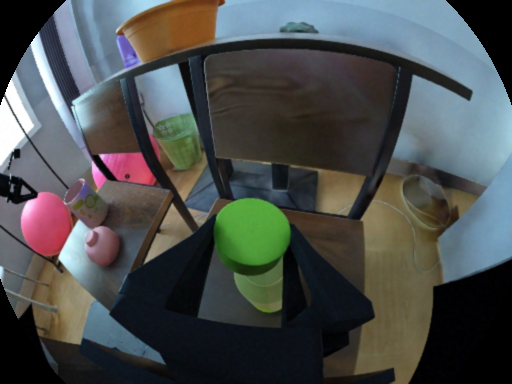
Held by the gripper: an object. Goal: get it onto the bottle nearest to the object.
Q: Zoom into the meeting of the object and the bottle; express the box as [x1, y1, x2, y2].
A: [190, 180, 320, 310]
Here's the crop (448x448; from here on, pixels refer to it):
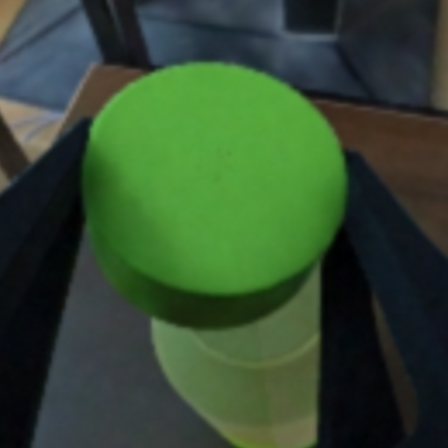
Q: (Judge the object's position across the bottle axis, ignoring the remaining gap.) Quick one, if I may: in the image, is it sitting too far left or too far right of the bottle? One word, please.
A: left
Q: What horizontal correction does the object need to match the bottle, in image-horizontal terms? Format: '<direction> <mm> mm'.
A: right 7 mm
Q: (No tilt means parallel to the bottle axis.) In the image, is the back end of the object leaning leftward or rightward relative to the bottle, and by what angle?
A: Rightward, 12°
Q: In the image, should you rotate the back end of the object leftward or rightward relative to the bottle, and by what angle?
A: Leftward, 12°
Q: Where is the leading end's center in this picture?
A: [206, 218]
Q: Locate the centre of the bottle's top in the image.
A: [255, 283]
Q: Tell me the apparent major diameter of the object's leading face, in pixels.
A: 235
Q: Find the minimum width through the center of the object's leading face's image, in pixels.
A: 208
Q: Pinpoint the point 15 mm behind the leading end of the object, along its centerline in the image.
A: [213, 184]
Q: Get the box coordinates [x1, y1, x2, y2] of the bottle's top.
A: [176, 211, 336, 360]
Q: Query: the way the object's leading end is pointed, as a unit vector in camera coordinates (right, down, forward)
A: [-0.11, 0.66, 0.75]
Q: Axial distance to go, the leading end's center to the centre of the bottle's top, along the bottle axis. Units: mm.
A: Can't tell exactly at this size: probably 37 to 55 mm. A closer look would help.
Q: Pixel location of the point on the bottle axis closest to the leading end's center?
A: [243, 222]
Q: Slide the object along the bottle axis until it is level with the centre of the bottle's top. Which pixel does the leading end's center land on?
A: [225, 279]
